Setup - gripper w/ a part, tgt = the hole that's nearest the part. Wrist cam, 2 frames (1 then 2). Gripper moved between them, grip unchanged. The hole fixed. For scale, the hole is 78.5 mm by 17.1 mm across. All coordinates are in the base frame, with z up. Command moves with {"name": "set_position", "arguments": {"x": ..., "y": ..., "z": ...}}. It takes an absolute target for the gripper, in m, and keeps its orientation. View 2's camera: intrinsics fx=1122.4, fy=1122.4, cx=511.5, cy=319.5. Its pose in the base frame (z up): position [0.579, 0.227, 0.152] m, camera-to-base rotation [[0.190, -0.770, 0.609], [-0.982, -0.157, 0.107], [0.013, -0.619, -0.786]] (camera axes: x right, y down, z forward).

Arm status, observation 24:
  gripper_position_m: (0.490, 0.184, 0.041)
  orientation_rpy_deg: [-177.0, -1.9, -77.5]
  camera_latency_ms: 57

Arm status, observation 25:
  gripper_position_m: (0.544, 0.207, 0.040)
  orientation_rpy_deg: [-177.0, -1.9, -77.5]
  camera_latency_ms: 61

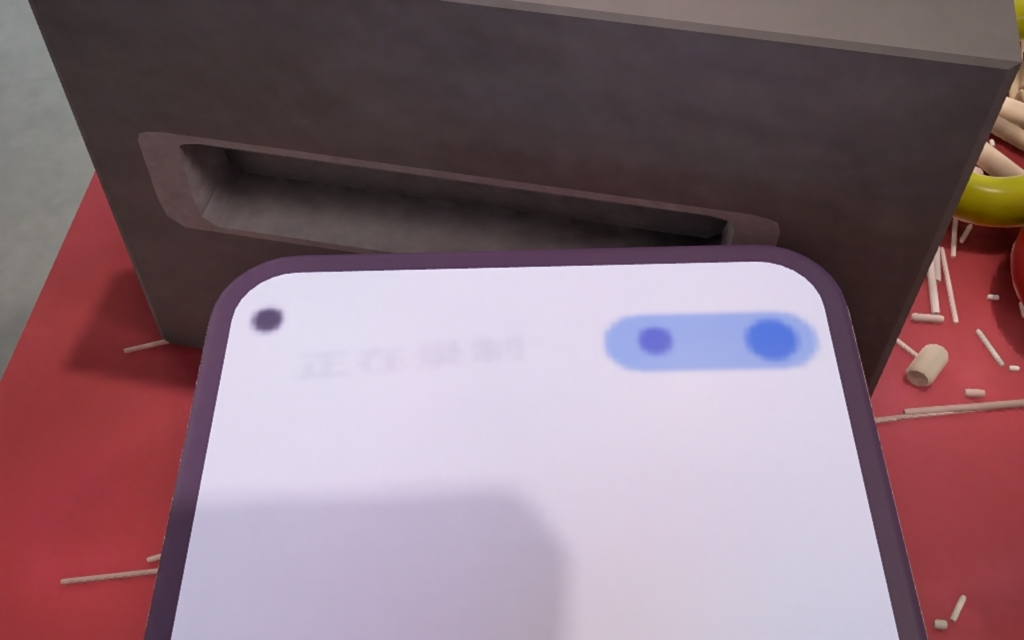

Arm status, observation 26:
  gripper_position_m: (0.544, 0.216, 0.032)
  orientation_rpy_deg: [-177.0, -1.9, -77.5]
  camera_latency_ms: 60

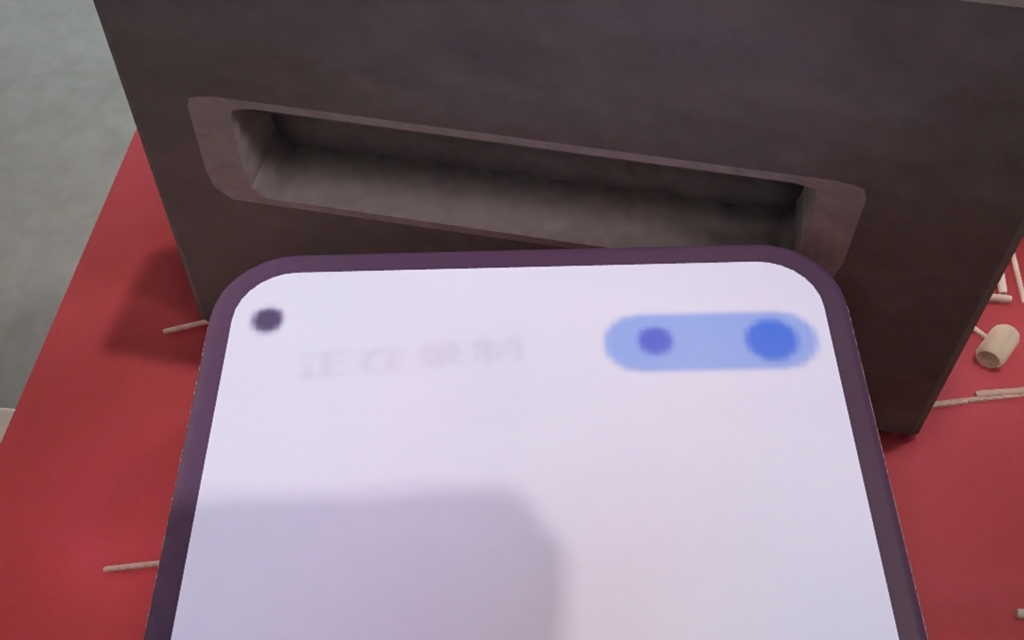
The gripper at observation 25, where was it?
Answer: (0.544, 0.207, 0.040)
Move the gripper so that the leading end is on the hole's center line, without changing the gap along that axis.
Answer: {"name": "set_position", "arguments": {"x": 0.544, "y": 0.220, "z": 0.032}}
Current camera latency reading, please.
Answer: 60 ms
